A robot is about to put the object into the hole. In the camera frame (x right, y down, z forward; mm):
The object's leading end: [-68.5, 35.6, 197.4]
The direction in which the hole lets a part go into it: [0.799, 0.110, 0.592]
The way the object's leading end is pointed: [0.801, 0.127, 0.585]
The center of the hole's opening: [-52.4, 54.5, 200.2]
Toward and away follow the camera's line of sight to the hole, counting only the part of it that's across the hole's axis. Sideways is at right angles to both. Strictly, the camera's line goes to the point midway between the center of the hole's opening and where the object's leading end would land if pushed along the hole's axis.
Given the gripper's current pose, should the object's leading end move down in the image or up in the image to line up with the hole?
down
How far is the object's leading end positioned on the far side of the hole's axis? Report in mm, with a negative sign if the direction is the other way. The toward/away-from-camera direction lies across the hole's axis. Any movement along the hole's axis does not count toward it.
+4
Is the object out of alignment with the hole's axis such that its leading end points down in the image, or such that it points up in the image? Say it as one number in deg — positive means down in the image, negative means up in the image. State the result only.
+1.1
